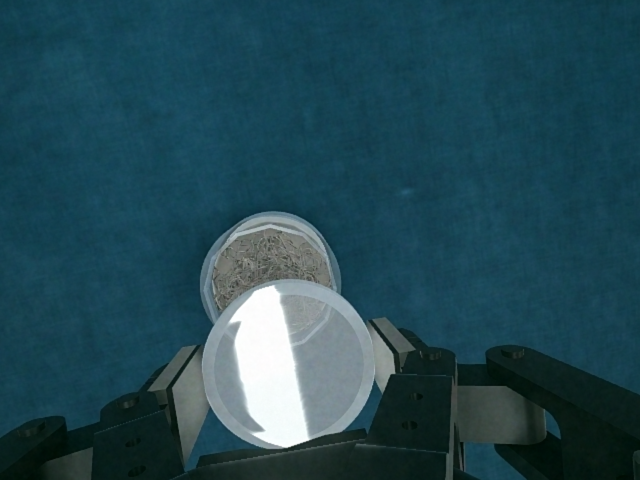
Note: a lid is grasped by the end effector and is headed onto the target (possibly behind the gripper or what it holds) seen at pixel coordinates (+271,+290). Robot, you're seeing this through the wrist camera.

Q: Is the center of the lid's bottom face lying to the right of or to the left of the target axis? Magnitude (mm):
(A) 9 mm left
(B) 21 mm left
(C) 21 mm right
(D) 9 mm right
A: D
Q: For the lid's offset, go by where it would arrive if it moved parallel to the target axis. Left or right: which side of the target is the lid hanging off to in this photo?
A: right
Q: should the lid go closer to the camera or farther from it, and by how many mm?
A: closer to the camera, 20 mm
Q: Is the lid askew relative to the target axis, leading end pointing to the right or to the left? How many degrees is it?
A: 0 degrees
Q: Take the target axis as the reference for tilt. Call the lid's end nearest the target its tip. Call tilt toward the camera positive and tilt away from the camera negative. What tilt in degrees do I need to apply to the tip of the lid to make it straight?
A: +5°
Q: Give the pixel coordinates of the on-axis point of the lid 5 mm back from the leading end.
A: (290, 366)
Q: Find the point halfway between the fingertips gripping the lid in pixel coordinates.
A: (289, 360)
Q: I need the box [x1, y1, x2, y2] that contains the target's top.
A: [204, 224, 336, 351]
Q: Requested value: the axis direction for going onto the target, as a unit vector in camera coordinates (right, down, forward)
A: [-0.08, -0.16, 0.98]
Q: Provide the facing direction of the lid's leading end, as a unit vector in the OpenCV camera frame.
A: [-0.09, -0.08, 0.99]
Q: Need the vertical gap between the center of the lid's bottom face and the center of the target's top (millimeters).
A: 20
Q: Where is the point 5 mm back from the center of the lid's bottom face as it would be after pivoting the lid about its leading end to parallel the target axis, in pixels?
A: (290, 367)
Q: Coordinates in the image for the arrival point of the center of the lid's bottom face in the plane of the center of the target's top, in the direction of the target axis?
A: (290, 337)
